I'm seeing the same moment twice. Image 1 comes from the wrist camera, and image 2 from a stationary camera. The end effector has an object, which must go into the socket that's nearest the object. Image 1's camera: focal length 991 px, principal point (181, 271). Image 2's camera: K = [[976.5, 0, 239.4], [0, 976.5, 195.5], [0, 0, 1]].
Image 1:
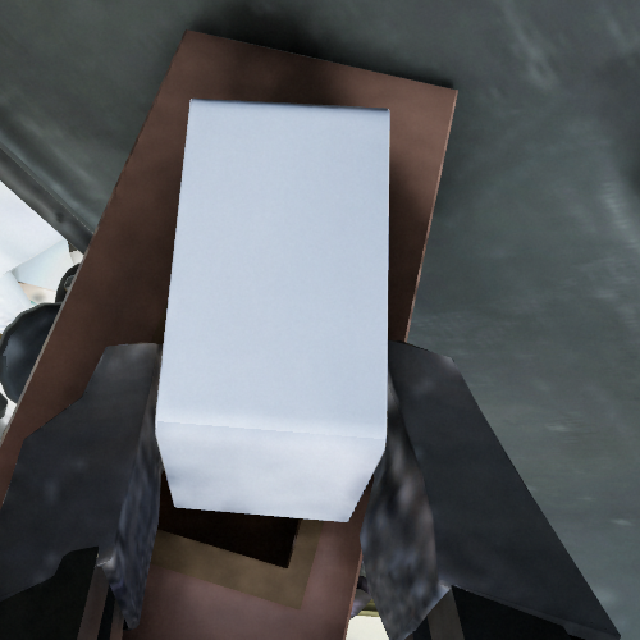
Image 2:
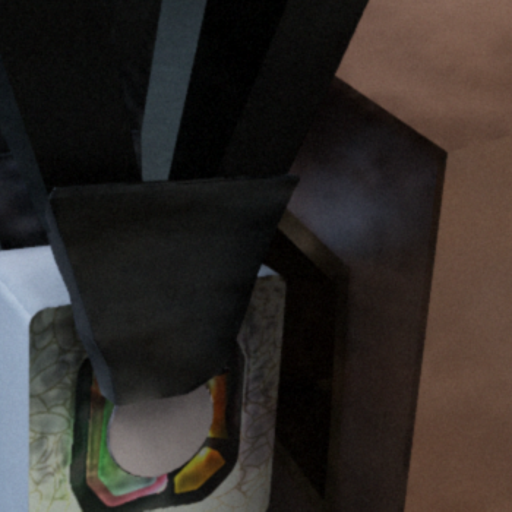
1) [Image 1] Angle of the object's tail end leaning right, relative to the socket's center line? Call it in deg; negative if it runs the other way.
-2

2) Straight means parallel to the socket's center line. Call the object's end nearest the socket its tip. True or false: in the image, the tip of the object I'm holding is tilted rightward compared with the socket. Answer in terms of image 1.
True

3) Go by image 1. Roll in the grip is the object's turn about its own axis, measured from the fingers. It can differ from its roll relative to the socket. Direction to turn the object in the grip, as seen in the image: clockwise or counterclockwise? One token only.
counterclockwise

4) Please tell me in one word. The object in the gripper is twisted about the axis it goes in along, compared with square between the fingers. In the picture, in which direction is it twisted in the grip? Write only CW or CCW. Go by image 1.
CW

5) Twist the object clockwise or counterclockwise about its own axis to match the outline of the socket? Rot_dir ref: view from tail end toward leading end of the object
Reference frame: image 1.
Clockwise

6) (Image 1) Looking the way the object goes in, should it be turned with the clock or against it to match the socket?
With it

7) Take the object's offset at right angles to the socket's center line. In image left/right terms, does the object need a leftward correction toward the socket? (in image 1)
Yes

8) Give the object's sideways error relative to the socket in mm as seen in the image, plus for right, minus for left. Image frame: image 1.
+3 mm

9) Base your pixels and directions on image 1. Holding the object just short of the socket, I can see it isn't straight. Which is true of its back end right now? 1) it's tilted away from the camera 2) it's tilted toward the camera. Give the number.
2

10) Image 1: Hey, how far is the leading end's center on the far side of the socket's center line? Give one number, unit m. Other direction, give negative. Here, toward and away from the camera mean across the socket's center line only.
0.002

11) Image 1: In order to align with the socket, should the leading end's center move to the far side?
No

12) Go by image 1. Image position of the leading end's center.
(269, 373)

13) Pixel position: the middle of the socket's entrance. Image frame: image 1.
(239, 405)

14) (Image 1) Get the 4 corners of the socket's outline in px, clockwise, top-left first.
(197, 269), (354, 311), (290, 569), (108, 514)

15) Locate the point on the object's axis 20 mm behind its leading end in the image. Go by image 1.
(274, 317)

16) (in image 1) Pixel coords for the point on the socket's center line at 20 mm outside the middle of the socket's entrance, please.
(250, 331)

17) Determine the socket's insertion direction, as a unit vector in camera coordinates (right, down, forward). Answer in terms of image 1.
[-0.02, 0.57, 0.82]

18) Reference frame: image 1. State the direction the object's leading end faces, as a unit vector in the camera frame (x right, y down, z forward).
[0.05, 0.43, 0.90]

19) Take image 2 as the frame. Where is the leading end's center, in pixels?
(240, 367)

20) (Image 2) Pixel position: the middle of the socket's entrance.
(289, 353)

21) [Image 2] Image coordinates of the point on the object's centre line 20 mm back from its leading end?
(119, 390)

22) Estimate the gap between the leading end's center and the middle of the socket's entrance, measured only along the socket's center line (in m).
0.007

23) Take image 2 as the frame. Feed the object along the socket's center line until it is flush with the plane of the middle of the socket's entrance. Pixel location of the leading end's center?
(279, 353)

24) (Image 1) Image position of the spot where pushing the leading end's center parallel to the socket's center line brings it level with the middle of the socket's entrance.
(264, 397)
